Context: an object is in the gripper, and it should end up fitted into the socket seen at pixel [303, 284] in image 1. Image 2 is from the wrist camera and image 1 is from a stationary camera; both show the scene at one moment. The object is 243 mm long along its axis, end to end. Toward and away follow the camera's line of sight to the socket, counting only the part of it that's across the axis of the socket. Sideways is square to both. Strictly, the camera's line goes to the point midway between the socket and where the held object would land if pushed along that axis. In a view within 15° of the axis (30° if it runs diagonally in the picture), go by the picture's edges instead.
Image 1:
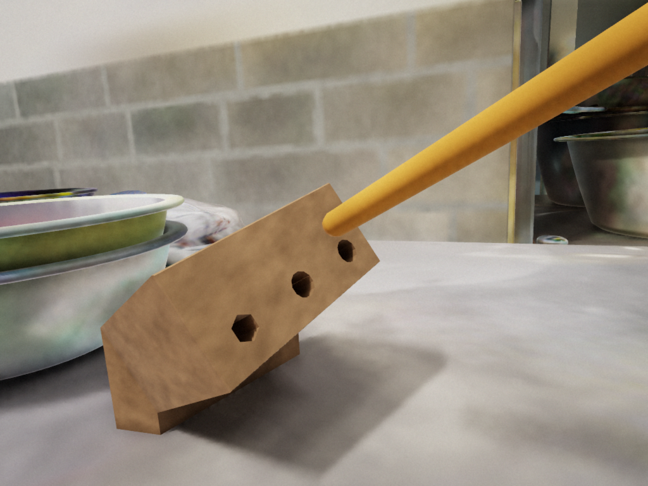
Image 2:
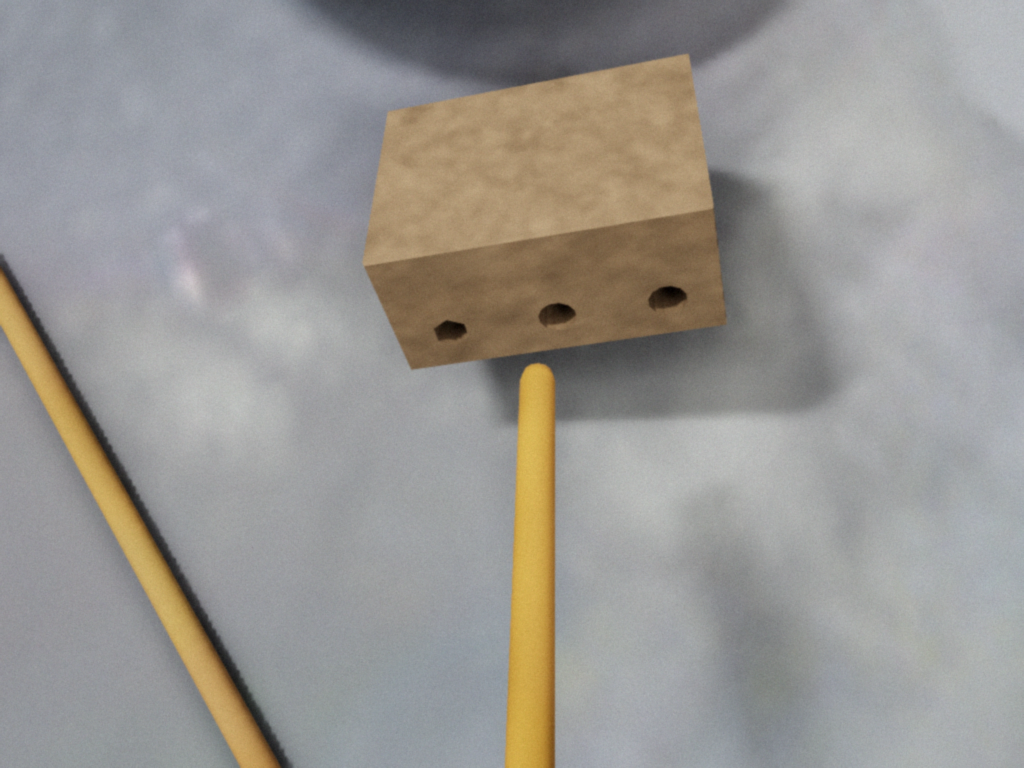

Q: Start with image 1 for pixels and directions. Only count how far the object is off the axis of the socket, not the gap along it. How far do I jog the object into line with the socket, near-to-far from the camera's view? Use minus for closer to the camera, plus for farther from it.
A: +3 mm
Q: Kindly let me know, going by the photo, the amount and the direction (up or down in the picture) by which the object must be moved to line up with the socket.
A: Down, 9 mm
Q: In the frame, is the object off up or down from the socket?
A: up
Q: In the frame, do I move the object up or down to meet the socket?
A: down
